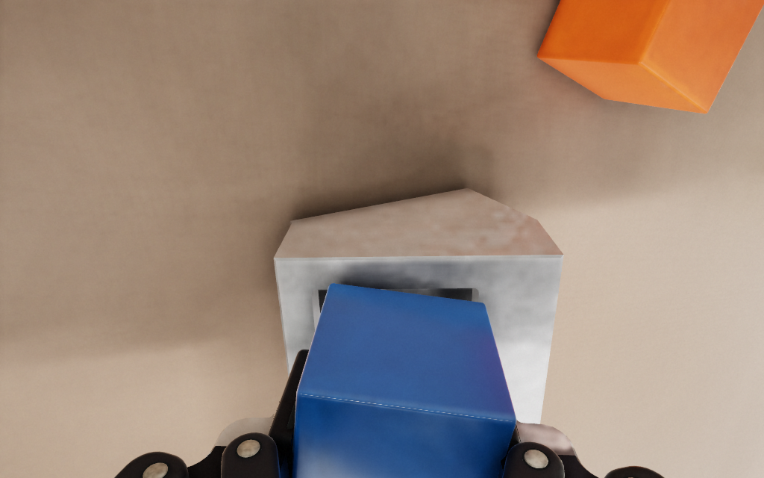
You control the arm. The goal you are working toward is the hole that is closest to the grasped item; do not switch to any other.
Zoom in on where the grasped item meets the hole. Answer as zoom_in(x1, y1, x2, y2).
zoom_in(220, 148, 550, 478)
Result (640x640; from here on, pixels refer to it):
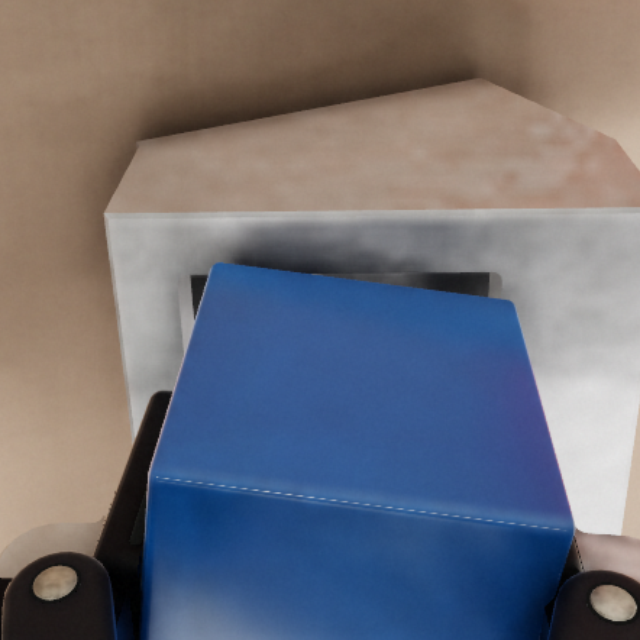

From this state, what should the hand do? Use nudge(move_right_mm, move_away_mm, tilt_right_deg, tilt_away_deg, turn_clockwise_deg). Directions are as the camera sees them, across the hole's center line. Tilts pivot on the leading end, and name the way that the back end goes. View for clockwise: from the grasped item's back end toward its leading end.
nudge(-0.6, 3.3, 2, -1, -8)

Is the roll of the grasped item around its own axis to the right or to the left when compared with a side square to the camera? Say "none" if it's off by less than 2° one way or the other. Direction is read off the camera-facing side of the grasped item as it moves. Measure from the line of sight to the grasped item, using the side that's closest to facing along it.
Right

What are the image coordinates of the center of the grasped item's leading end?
(344, 400)

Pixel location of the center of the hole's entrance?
(340, 407)

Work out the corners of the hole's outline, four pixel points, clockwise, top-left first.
(176, 275), (502, 272), (486, 524), (200, 524)

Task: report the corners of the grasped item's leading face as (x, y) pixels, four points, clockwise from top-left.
(212, 257), (516, 297), (460, 527), (192, 492)

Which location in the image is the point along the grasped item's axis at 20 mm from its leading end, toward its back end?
(341, 484)

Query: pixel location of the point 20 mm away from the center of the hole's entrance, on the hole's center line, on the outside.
(341, 487)

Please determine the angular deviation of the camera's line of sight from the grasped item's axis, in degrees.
38

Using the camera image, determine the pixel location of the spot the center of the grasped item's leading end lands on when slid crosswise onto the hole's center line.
(340, 416)

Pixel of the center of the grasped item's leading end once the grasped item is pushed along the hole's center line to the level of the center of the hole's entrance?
(343, 391)
